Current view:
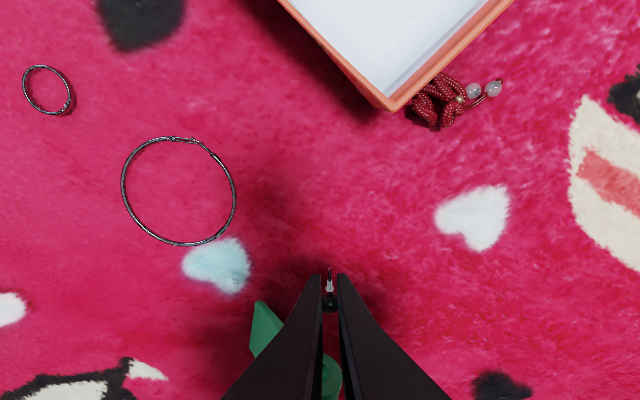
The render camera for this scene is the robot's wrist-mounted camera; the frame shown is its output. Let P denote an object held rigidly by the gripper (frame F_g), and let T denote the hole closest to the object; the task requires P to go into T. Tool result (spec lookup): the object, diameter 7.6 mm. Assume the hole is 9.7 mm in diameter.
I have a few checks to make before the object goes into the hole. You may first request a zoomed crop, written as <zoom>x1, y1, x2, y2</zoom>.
<zoom>250, 210, 440, 400</zoom>
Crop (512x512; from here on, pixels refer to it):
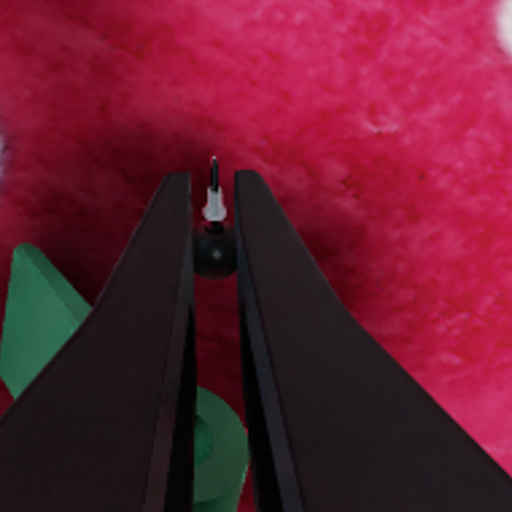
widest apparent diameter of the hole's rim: 69 px
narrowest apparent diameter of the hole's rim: 57 px
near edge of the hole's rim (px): [174, 466]
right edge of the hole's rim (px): [214, 446]
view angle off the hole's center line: 43 degrees

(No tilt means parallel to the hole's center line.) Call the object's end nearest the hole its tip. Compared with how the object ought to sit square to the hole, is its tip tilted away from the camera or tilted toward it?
Away from the camera
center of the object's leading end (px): [214, 272]

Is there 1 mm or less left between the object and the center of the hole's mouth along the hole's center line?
no
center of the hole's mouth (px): [180, 436]
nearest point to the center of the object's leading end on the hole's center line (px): [218, 274]
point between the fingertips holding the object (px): [213, 207]
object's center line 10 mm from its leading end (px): [214, 209]
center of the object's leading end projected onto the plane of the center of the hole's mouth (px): [177, 434]
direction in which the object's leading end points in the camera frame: [0.01, 0.93, 0.36]

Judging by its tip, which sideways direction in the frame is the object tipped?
Right

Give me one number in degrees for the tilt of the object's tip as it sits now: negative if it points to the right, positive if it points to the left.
-10°
